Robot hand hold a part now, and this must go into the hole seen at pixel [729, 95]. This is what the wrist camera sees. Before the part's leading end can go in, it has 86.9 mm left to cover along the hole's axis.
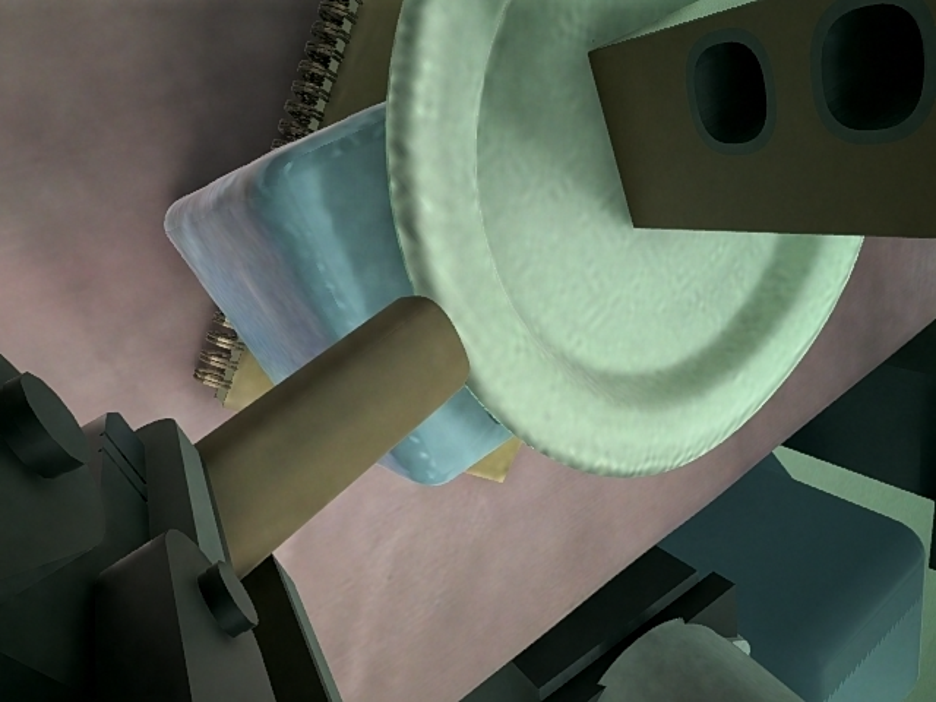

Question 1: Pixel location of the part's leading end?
(438, 337)
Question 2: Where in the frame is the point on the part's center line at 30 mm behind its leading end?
(291, 453)
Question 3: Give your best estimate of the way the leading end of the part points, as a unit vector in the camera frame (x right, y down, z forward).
[0.67, -0.56, 0.48]
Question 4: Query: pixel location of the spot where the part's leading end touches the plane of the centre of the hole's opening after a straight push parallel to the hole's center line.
(758, 138)
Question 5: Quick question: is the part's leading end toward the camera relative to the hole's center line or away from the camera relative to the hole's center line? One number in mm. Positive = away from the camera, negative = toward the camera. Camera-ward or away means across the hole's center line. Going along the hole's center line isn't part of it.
-1.6
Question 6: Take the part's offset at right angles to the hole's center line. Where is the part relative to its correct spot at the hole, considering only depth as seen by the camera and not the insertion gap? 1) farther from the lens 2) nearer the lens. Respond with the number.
2
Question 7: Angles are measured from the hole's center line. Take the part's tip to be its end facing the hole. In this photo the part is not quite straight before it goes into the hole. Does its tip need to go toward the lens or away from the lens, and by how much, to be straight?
Toward the lens, 8°
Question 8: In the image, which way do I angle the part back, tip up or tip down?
Tip down
